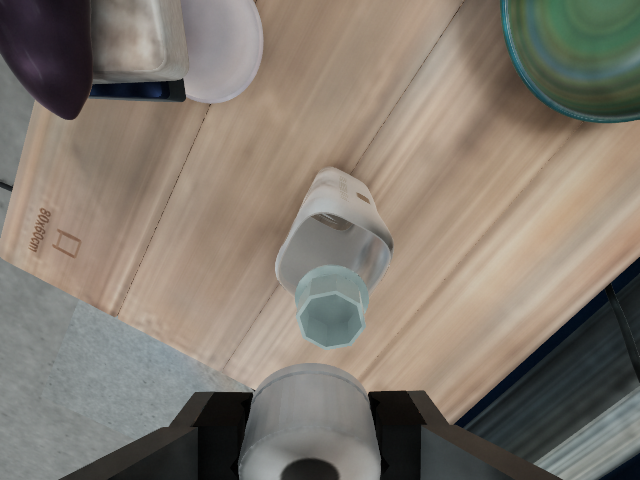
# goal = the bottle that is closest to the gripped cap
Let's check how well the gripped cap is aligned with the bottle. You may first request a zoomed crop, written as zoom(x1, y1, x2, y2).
zoom(190, 170, 500, 480)
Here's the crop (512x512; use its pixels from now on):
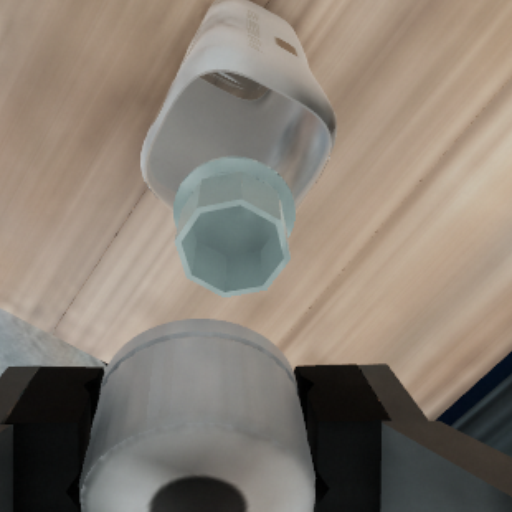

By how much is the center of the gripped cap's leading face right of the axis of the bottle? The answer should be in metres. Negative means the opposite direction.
-0.0044

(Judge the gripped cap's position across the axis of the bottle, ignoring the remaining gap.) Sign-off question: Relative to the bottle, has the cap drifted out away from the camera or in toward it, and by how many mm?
Out away from the camera, 3.8 mm

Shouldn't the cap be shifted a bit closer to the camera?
Yes

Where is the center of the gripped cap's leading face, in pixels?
(199, 393)

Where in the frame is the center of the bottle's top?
(232, 250)

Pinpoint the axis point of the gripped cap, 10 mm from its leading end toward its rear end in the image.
(198, 453)

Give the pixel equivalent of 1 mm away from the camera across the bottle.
3.8

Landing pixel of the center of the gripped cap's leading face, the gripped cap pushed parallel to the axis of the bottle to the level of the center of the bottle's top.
(212, 263)
